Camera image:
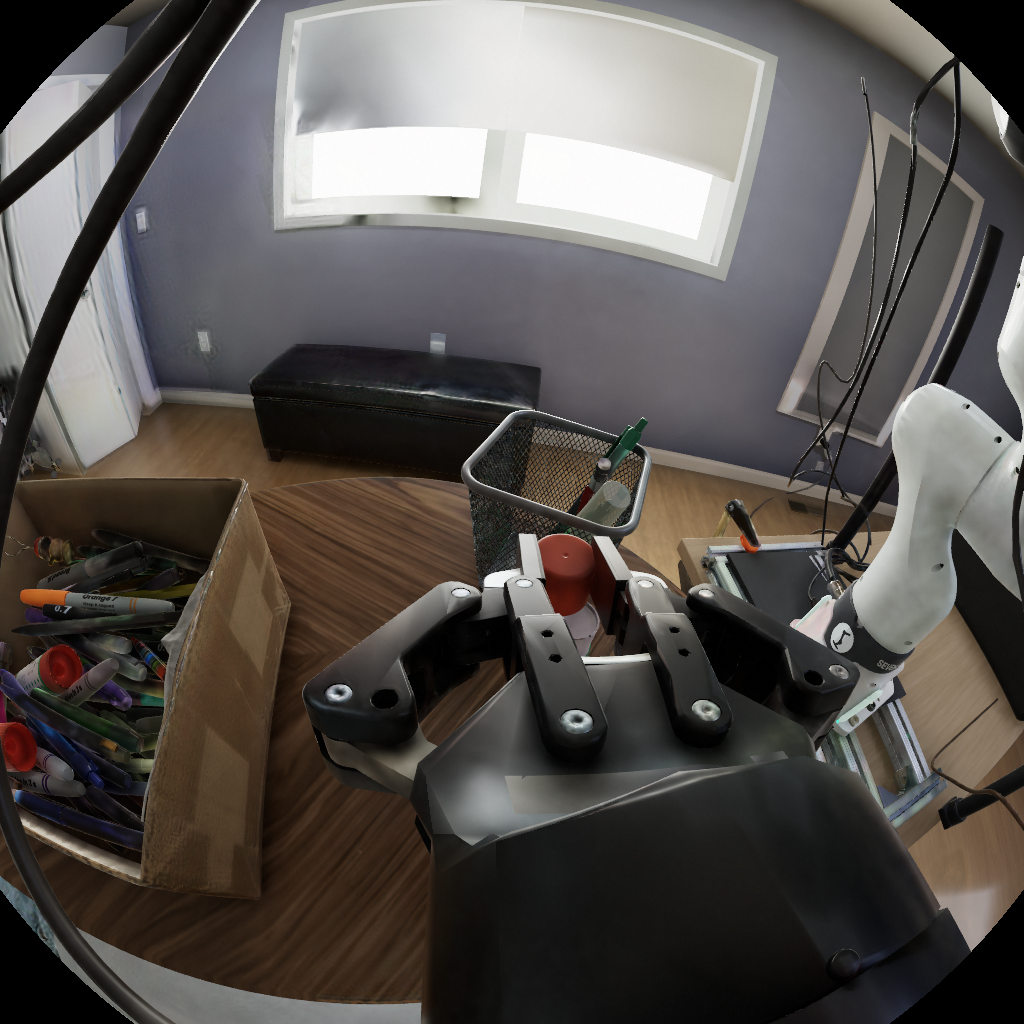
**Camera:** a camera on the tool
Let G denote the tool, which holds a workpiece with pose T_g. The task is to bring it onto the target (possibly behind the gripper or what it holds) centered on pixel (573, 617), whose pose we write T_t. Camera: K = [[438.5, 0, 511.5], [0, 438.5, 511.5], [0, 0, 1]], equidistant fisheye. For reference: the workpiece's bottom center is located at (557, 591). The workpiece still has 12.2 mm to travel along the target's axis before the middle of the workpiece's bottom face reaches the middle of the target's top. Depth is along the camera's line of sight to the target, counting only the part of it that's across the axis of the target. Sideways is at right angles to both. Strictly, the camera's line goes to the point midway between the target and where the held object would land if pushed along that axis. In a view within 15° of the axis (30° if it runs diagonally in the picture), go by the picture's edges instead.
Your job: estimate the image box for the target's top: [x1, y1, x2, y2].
[547, 596, 599, 640]

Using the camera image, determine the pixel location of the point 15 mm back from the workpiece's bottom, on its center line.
(562, 566)

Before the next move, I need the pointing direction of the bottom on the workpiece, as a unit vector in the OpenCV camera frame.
[-0.07, 0.77, 0.64]

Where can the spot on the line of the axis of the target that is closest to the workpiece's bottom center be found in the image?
(580, 600)

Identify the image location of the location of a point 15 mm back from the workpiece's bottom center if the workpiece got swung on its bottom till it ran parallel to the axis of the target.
(565, 567)

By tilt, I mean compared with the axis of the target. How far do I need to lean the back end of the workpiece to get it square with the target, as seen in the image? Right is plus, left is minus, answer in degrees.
4°

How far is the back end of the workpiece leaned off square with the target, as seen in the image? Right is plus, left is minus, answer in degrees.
-4°
